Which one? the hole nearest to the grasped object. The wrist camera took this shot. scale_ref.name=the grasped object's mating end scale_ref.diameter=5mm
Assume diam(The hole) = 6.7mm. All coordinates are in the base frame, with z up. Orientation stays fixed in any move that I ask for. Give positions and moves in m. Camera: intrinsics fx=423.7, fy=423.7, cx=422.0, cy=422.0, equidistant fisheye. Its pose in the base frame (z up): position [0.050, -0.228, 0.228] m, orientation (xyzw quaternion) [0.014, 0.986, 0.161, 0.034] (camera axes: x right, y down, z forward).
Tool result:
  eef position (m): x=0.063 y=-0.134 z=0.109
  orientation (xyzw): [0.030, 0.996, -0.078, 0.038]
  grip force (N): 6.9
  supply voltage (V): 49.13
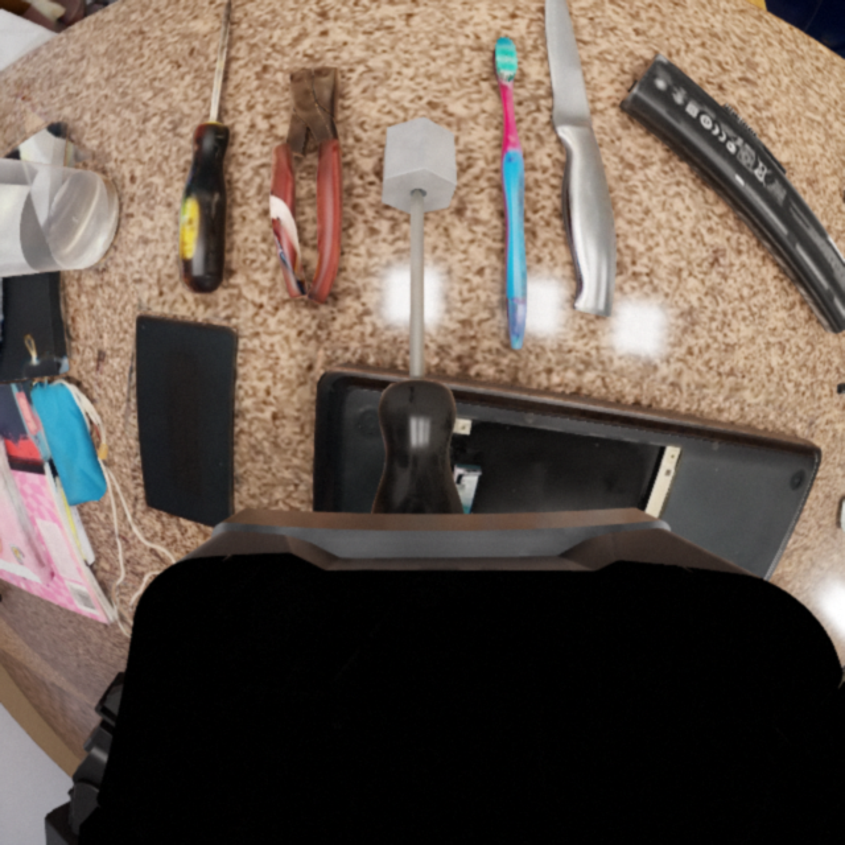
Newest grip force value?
6.9 N
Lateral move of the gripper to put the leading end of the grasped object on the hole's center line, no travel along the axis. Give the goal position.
x=0.063 y=-0.133 z=0.106
